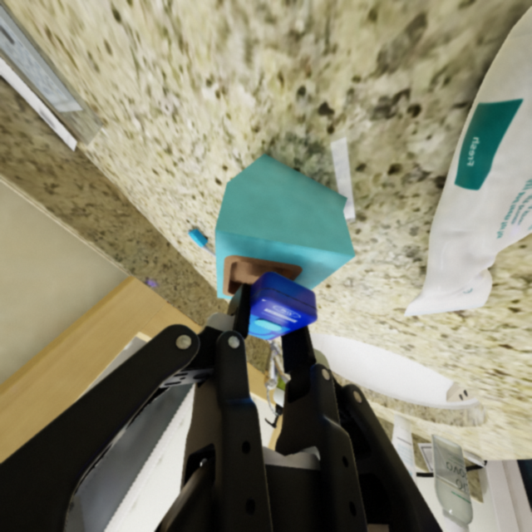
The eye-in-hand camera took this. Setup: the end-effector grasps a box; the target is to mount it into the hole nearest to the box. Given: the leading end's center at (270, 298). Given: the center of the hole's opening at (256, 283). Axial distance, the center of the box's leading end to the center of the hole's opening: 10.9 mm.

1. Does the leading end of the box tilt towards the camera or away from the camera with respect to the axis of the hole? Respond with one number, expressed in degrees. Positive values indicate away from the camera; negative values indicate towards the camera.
12
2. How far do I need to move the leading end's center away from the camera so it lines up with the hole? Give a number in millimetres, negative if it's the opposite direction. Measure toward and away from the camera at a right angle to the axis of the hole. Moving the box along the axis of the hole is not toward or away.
0.0
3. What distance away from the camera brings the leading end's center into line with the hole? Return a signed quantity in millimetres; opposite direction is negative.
0.0
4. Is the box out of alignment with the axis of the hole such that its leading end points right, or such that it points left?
right
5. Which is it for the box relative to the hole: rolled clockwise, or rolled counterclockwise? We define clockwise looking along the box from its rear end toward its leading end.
clockwise
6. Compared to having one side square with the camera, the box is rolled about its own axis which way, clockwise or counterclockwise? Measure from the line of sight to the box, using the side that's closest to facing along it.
clockwise
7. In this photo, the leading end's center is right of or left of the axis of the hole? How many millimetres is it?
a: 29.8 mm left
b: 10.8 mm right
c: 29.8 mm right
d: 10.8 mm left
b
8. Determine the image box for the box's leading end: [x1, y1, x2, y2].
[230, 267, 319, 319]
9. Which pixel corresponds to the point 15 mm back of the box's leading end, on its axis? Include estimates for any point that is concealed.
(267, 319)
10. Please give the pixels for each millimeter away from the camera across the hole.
0.6
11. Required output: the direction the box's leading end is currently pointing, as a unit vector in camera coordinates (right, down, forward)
[0.12, -0.74, 0.66]
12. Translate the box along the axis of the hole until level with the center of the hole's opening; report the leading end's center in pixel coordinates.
(270, 284)
